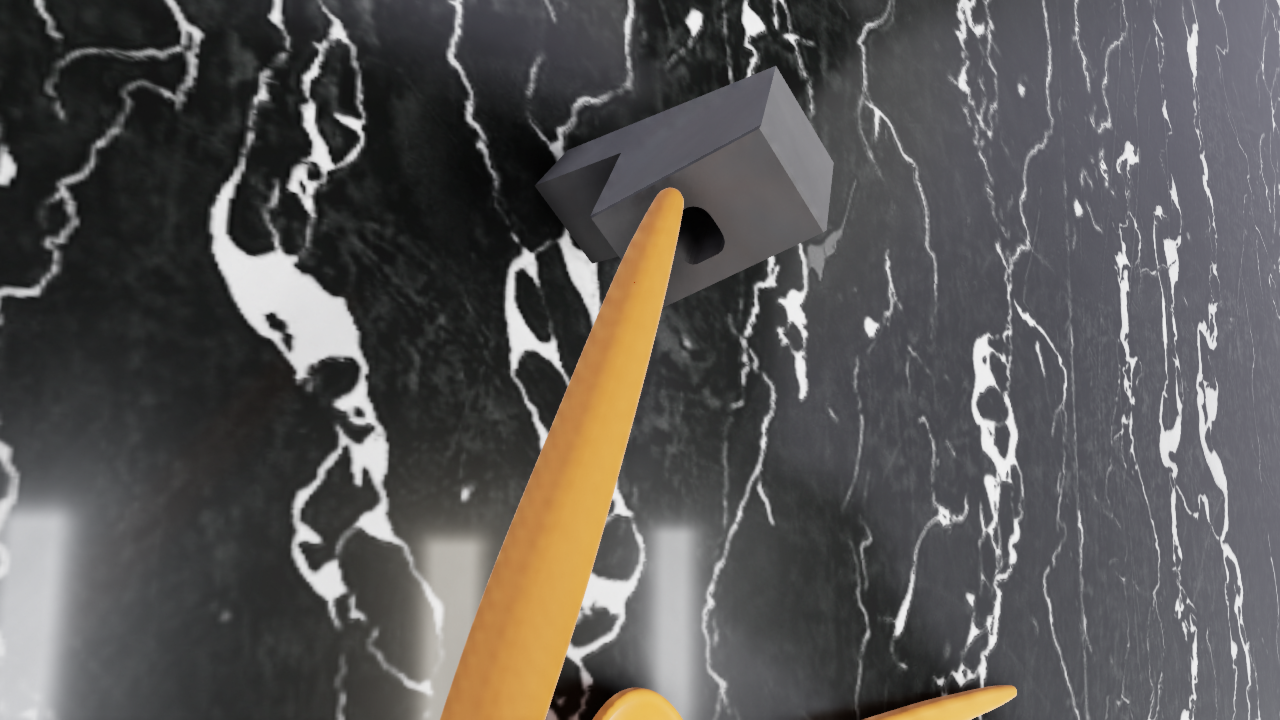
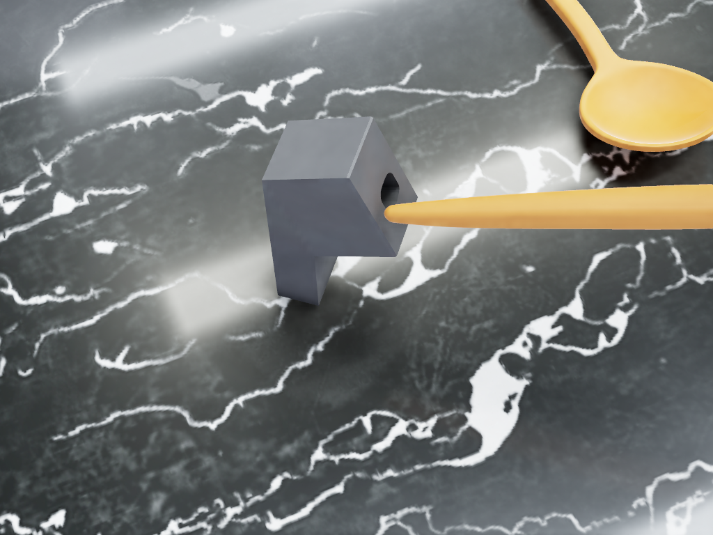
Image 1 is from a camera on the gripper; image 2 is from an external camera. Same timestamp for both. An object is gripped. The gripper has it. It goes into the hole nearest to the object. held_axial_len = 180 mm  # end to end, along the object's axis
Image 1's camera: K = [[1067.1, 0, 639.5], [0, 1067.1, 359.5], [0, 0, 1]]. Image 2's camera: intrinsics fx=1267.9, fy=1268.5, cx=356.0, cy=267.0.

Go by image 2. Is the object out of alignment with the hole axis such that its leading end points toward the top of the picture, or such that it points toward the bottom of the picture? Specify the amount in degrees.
down, 1 degree
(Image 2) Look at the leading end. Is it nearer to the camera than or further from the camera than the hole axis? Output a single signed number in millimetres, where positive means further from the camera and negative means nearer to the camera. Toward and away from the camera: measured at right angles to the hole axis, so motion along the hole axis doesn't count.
-7.1
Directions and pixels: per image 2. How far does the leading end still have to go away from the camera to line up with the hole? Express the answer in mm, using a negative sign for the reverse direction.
7.1
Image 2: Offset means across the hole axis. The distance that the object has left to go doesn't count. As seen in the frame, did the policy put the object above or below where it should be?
Below
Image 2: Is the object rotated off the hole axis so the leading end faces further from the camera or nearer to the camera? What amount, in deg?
nearer, 9 degrees
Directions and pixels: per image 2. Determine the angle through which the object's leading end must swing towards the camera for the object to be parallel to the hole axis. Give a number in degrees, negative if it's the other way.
-9
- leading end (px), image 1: [673, 192]
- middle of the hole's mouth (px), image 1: [692, 236]
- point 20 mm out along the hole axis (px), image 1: [671, 303]
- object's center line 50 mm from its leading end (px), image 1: [590, 435]
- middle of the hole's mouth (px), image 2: [390, 193]
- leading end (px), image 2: [384, 213]
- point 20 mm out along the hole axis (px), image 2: [462, 191]
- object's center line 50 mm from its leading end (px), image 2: [585, 208]
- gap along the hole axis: 2.1 mm
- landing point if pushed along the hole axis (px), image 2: [377, 213]
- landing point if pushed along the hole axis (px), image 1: [675, 186]
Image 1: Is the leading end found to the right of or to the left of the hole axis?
left
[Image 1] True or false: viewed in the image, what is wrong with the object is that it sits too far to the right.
False
